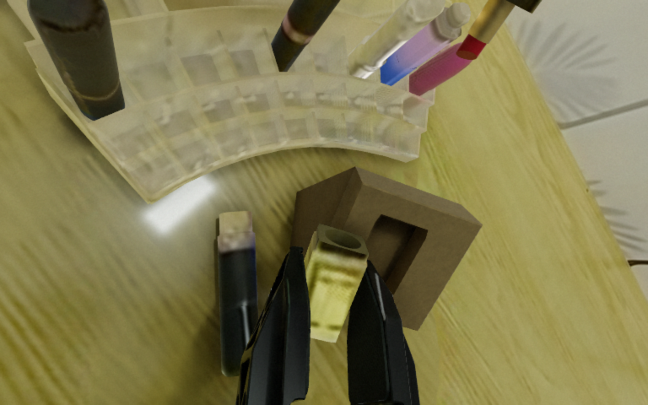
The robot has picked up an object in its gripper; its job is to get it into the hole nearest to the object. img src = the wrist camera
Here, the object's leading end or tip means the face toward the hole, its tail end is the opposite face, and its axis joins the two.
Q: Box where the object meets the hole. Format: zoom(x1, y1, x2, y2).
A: zoom(140, 30, 490, 380)
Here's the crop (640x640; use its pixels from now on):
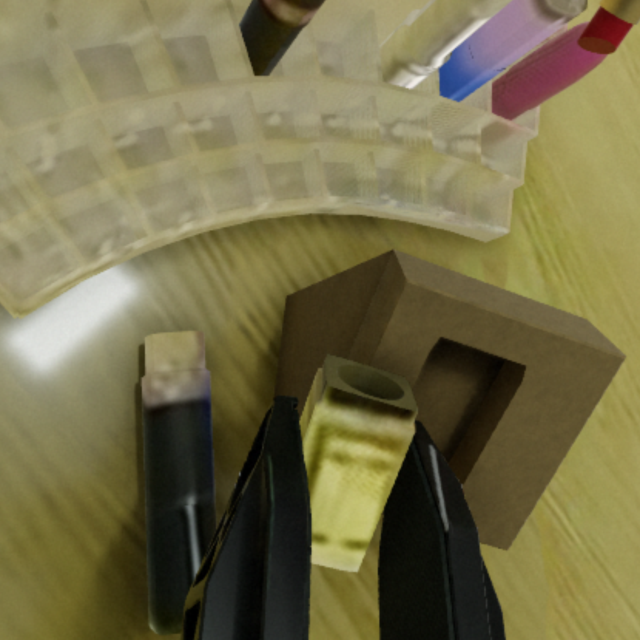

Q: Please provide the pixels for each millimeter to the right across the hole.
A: 4.1

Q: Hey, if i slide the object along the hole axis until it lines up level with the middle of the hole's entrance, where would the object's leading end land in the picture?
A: [338, 428]

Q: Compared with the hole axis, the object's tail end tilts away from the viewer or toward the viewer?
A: Toward

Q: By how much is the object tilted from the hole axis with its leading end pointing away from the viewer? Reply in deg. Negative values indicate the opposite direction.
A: 5

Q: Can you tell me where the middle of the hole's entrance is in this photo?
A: [447, 424]

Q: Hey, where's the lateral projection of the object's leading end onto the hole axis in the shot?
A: [450, 433]

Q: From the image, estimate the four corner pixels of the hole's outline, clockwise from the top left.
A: [437, 335], [530, 367], [455, 502], [369, 477]

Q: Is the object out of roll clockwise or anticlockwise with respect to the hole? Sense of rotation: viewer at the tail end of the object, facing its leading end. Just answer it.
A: Anticlockwise

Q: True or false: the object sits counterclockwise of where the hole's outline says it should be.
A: True.

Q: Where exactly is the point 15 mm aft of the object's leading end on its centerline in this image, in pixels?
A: [342, 471]

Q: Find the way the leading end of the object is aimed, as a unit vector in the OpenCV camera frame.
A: [-0.05, -0.29, 0.96]

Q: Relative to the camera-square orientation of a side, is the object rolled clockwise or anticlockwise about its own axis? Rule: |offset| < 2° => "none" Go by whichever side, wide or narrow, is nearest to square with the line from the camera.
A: Clockwise

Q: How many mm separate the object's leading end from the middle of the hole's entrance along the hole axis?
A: 4 mm

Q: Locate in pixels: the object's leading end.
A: [339, 437]
